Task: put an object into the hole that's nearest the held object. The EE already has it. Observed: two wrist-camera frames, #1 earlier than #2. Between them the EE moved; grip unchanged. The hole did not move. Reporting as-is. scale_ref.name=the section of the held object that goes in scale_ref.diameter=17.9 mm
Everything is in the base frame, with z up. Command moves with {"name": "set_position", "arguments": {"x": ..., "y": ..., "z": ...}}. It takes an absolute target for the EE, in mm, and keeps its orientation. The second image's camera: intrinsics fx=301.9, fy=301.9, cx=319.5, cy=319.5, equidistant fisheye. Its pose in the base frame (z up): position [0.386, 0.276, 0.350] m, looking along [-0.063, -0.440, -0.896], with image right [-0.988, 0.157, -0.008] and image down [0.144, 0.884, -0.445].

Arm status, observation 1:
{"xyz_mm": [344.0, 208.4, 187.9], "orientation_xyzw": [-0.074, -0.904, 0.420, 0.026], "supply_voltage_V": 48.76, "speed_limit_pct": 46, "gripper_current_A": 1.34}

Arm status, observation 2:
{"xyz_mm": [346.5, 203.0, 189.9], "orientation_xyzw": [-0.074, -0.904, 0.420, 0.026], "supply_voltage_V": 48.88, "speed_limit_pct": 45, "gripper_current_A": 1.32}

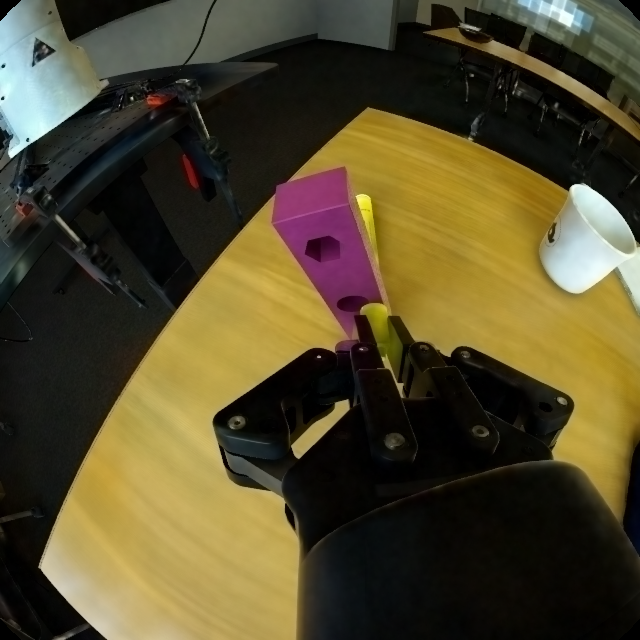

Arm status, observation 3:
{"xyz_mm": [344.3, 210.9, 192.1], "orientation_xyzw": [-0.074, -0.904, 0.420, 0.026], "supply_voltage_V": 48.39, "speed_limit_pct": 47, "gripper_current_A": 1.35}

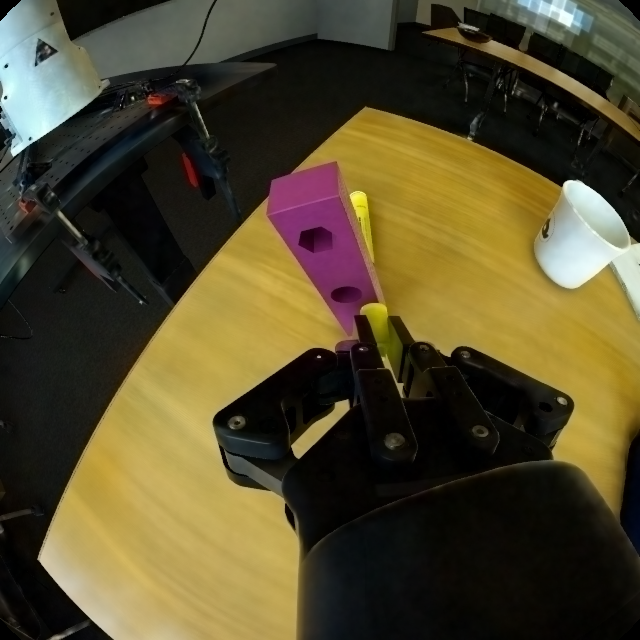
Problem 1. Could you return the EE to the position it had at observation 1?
{"name": "set_position", "arguments": {"x": 344.0, "y": 208.4, "z": 187.9}}
